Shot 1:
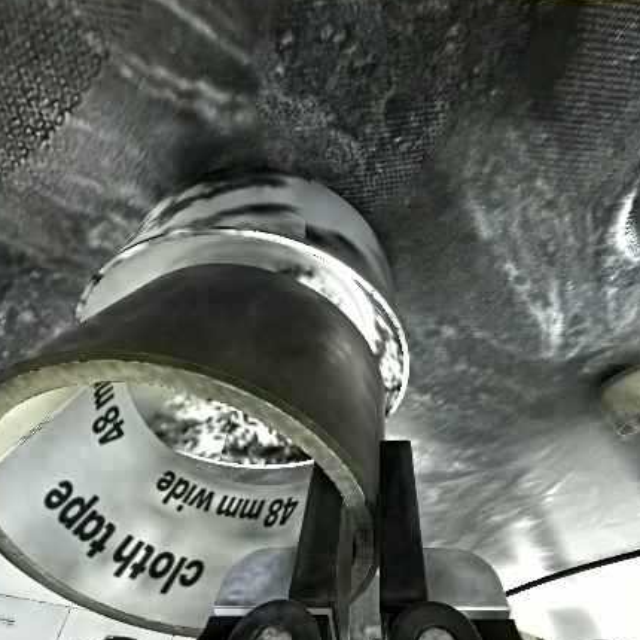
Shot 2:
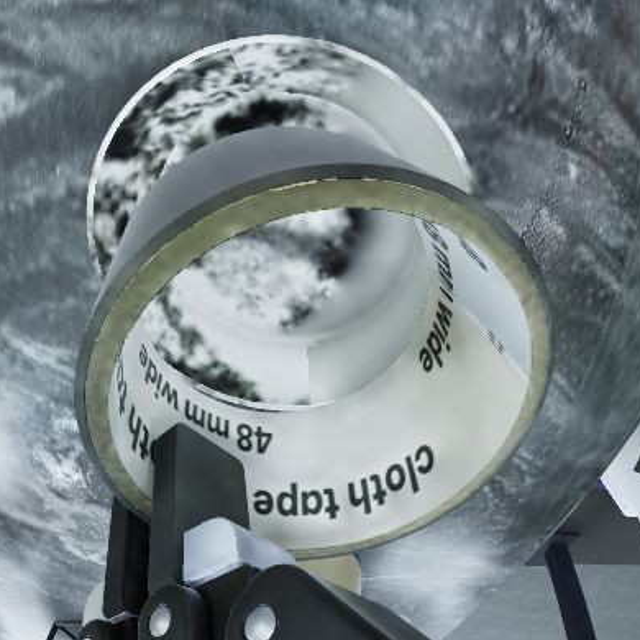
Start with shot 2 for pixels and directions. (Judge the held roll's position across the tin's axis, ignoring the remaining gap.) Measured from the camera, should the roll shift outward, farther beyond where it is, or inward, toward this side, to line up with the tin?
Inward
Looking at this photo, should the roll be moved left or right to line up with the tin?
It should be moved left.
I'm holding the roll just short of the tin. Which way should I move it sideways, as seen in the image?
Left.
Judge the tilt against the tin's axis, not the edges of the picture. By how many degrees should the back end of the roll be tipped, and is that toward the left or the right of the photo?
14°, toward the left.
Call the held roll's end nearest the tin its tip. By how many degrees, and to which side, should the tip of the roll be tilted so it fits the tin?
14° to the right
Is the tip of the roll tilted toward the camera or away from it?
toward
